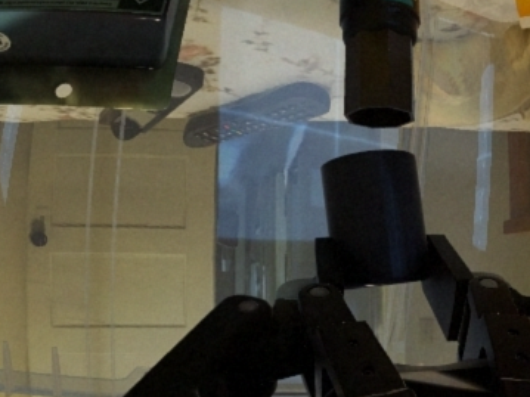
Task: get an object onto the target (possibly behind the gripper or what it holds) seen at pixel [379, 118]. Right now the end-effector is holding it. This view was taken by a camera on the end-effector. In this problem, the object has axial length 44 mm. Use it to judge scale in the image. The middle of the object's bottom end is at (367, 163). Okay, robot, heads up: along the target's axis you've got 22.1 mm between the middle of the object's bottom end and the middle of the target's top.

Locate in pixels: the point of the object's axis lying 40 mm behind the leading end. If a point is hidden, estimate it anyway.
(382, 274)
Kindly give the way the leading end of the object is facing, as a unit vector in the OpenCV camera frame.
[-0.12, -0.99, 0.08]
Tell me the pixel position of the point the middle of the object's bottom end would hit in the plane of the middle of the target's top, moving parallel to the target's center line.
(368, 106)
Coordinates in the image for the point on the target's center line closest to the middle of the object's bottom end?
(379, 171)
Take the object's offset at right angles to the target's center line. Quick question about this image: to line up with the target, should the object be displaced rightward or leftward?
It should be displaced rightward.
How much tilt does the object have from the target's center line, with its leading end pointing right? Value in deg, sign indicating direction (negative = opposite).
-8
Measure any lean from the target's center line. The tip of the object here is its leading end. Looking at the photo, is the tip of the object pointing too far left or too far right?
It's pointing too far left.
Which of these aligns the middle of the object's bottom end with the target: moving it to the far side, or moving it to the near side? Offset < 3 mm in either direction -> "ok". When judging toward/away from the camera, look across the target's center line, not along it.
far side
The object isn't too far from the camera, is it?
No, it isn't.
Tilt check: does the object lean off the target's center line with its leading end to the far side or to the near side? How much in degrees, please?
far side, 1 degree
